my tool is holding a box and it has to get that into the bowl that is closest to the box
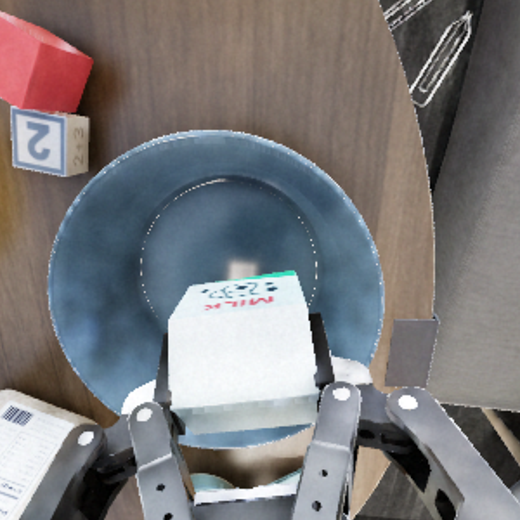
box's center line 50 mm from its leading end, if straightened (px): [241, 379]
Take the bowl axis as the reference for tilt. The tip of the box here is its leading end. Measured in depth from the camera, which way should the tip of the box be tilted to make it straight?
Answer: Toward the camera
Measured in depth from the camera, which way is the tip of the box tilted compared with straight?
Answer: Away from the camera
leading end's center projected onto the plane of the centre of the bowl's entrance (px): [249, 321]
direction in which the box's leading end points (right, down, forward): [0.06, -0.35, 0.94]
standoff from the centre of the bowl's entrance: 5.3 mm
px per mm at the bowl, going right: 1.9
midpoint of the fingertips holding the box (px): [244, 333]
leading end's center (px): [249, 325]
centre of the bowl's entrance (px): [212, 316]
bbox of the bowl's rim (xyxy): [53, 137, 378, 445]
